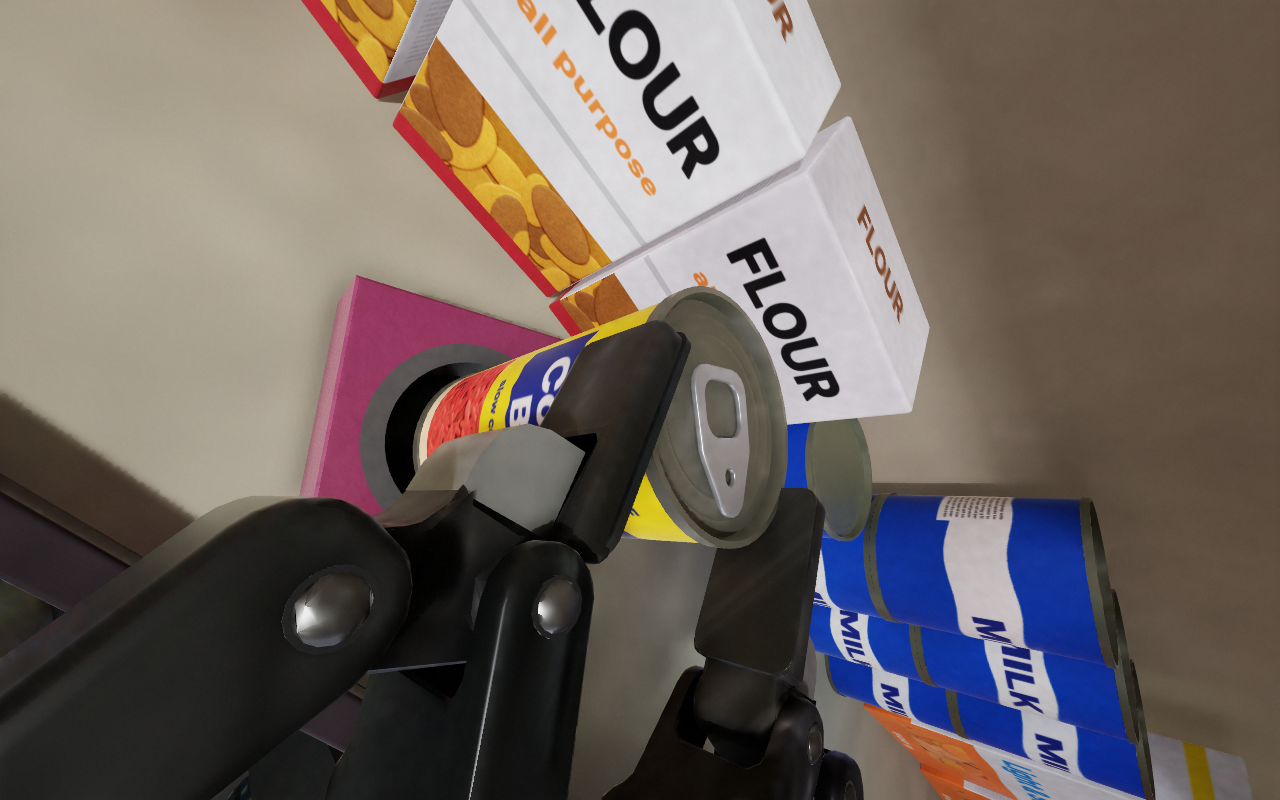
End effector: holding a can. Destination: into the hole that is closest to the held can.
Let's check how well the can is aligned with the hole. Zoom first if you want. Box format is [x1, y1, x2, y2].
[300, 120, 890, 710]
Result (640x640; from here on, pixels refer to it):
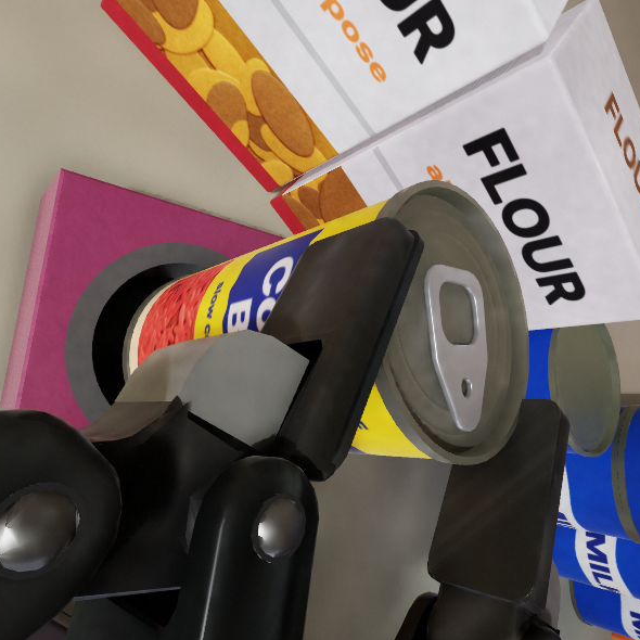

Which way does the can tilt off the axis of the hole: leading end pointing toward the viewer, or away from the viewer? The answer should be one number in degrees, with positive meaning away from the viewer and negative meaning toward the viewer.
-5

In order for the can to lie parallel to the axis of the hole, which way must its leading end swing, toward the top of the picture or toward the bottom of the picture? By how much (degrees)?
Up, 1°

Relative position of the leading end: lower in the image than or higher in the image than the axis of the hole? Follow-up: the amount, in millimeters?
Lower, 3.7 mm

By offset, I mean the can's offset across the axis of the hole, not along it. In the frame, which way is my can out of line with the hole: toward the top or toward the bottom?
bottom

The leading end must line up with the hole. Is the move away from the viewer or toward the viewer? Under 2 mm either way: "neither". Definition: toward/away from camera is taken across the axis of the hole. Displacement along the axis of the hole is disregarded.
Toward

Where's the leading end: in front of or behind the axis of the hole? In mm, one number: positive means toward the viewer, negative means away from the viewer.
-5.1
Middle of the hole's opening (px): [188, 348]
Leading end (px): [210, 357]
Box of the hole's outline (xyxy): [92, 263, 264, 438]
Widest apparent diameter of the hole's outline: 176 px
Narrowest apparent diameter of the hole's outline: 172 px
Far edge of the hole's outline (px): [264, 339]
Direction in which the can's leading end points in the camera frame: [-0.74, 0.15, 0.66]
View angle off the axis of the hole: 23°
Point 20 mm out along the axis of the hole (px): [218, 344]
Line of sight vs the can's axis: 30°
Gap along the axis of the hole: 3.6 mm
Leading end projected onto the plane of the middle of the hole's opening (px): [205, 358]
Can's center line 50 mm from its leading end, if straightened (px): [304, 347]
